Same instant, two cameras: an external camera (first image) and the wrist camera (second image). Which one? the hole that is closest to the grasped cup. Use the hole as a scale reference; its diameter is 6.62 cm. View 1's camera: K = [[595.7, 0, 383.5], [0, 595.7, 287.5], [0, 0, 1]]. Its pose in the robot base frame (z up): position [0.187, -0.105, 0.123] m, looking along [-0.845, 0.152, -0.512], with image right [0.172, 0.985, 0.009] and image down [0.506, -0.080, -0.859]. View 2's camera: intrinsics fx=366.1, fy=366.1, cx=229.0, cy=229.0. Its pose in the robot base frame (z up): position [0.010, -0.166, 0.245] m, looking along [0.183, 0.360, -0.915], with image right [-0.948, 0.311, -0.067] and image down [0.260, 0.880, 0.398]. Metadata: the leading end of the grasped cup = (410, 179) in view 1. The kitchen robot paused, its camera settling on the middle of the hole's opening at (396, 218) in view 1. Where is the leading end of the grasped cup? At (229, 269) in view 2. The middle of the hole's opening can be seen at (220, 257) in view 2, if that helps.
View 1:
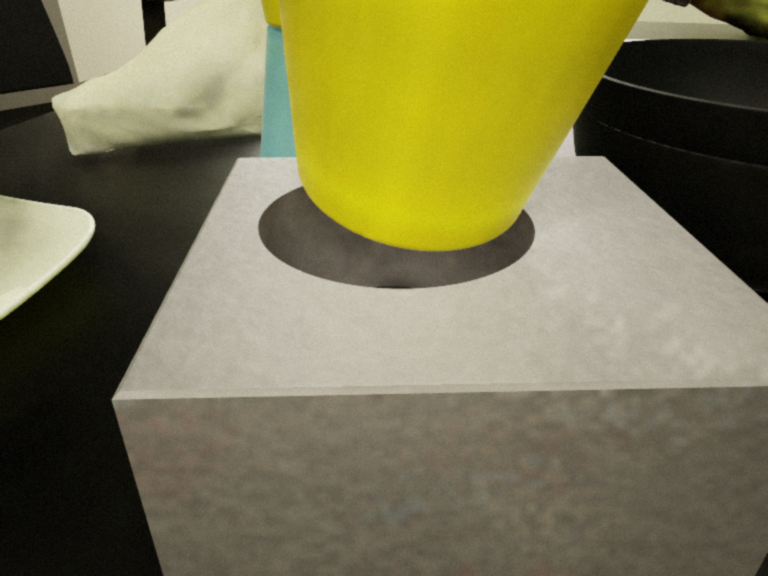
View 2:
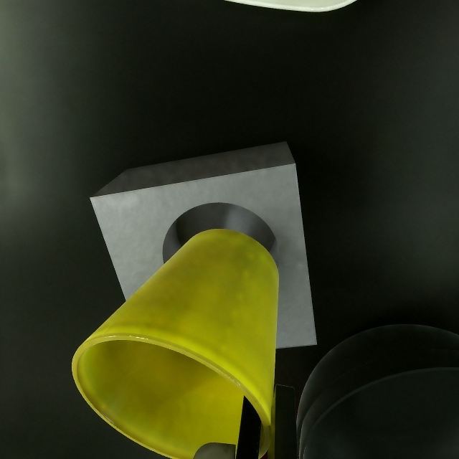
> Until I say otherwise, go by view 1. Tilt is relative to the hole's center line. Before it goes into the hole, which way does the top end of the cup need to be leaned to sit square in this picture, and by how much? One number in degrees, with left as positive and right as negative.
8.7°
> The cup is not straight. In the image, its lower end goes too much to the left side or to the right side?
left
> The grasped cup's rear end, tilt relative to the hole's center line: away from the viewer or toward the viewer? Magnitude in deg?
toward, 13.8°
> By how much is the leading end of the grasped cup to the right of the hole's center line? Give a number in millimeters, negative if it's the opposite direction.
3.3
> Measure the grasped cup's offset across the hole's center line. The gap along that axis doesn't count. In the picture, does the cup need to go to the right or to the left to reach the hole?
It needs to go to the left.
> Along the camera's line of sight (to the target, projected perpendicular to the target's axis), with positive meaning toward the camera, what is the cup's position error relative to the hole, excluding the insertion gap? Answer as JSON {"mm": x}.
{"mm": -5.4}
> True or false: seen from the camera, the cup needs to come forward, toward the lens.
True
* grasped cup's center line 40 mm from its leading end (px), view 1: (447, 11)
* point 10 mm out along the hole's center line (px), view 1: (397, 179)
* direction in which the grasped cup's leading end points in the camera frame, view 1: [-0.15, 0.70, 0.70]
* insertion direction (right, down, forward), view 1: [-0.01, 0.86, 0.51]
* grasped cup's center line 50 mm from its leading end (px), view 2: (197, 340)
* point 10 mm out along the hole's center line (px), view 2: (218, 266)
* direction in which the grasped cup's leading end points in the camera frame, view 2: [0.28, -0.54, 0.79]
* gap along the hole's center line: 8.1 mm
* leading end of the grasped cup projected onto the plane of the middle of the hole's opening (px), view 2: (230, 262)
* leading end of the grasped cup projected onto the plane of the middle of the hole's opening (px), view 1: (409, 210)
